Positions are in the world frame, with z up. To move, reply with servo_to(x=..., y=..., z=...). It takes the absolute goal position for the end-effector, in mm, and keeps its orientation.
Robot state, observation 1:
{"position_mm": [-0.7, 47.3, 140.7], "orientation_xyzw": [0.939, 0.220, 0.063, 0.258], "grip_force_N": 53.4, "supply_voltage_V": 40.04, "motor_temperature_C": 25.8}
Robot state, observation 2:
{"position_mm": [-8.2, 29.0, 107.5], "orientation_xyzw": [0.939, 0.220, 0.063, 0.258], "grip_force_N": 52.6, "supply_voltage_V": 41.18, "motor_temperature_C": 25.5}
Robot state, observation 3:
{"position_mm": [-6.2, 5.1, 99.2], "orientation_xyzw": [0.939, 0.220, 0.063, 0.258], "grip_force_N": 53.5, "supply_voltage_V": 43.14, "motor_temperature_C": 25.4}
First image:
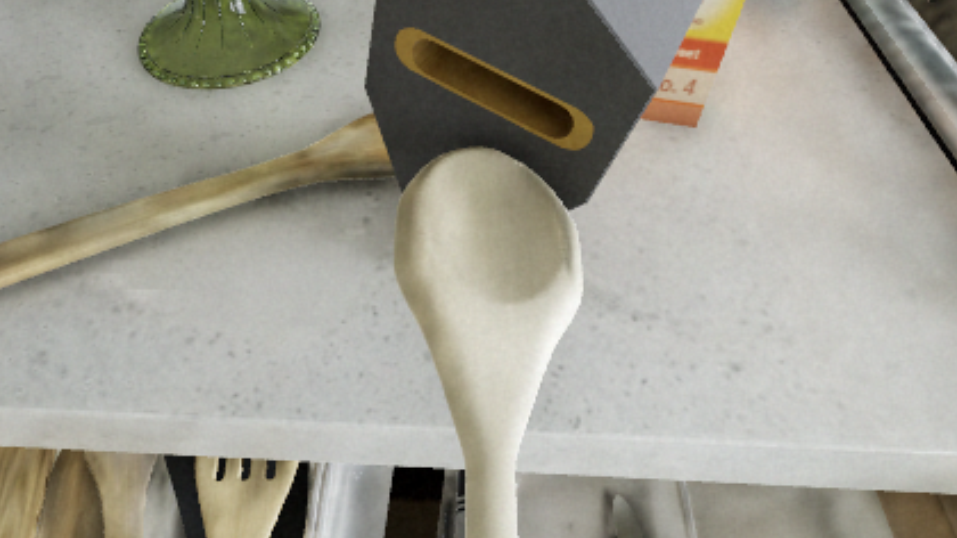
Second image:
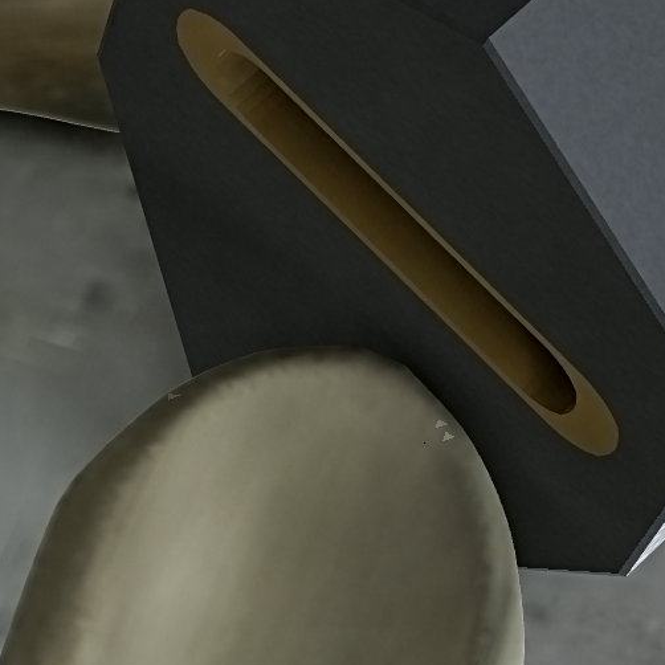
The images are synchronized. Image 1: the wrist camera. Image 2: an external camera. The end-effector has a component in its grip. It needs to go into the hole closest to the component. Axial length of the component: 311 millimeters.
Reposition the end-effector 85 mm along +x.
servo_to(x=78.8, y=5.1, z=99.2)
